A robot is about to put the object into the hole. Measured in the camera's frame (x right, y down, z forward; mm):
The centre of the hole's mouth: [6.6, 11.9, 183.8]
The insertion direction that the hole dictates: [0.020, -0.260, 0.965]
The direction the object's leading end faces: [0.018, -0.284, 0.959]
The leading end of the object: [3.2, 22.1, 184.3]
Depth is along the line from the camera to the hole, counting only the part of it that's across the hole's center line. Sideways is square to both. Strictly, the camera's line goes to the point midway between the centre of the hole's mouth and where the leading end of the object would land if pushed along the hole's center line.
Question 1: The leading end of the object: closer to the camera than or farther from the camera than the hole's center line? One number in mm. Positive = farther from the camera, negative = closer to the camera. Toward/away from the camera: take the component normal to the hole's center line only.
9.9

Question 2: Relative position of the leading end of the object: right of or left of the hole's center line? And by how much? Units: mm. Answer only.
Left, 3.5 mm

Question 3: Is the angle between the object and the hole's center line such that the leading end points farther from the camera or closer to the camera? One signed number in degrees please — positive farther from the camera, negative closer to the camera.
-1
